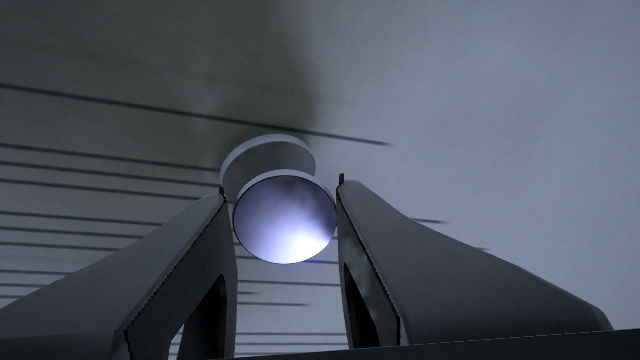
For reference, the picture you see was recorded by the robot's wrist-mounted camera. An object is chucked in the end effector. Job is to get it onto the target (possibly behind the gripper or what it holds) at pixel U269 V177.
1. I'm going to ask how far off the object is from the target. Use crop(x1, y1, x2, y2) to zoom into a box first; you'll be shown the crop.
crop(160, 50, 390, 280)
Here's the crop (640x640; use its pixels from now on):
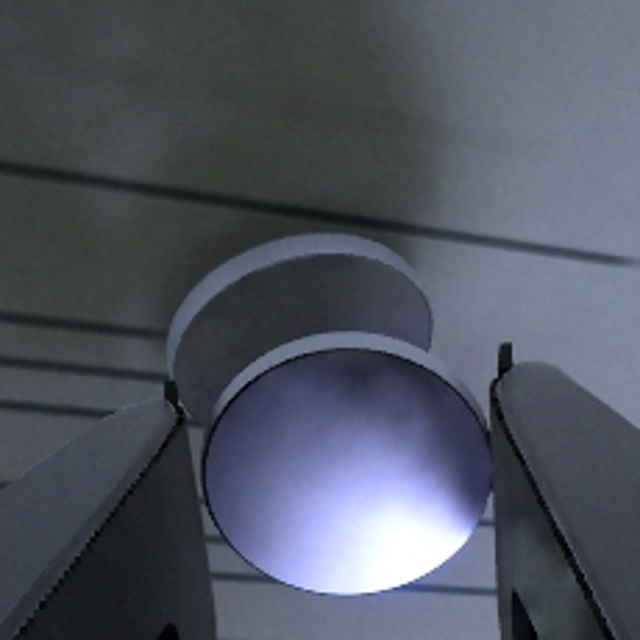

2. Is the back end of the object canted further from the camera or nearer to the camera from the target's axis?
nearer

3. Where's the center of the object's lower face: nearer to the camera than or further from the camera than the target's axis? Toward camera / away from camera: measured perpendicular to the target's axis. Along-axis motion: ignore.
nearer

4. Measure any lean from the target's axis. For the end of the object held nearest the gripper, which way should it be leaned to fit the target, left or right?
right

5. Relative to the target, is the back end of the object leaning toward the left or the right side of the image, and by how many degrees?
Toward the left side, 9 degrees

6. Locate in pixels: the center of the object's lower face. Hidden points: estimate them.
(347, 452)

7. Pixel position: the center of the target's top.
(304, 354)

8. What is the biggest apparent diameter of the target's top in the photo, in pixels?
268 px

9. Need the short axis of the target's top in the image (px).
183 px

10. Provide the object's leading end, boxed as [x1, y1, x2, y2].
[204, 325, 489, 571]

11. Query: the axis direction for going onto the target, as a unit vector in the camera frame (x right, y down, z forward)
[-0.28, -0.69, 0.67]

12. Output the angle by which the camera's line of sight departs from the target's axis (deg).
47°

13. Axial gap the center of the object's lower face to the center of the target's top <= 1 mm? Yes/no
no

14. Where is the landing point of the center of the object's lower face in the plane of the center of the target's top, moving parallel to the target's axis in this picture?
(306, 331)
